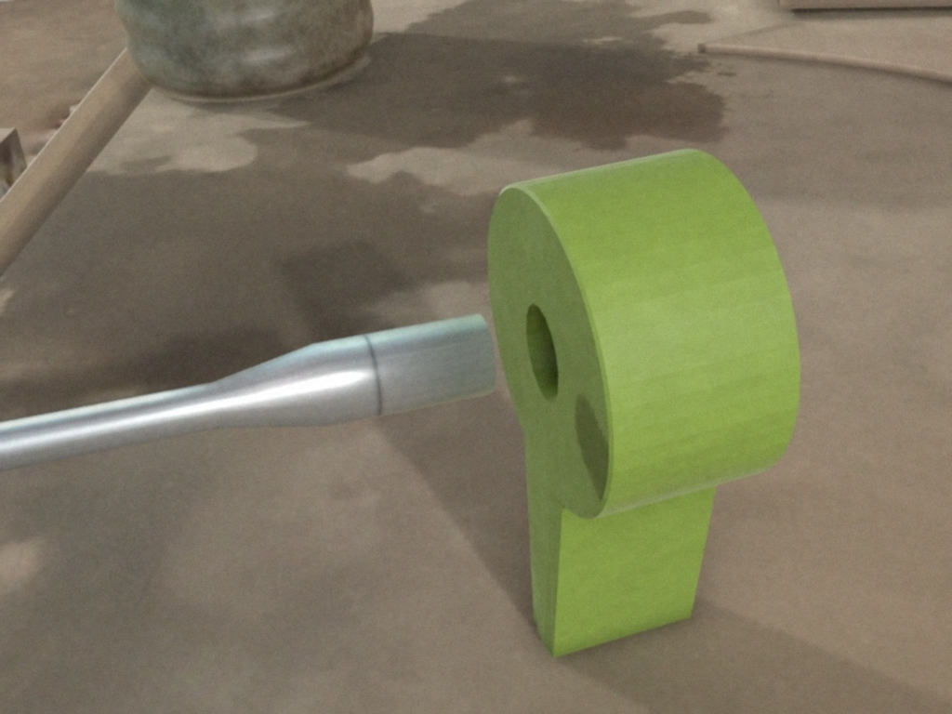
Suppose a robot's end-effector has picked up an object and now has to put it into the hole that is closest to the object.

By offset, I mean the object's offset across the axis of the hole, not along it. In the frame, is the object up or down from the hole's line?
It's up from the line in the frame.
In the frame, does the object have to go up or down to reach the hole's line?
It has to go down in the frame.
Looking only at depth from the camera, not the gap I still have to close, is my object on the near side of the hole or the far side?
It's on the near side.
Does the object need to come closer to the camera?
No.
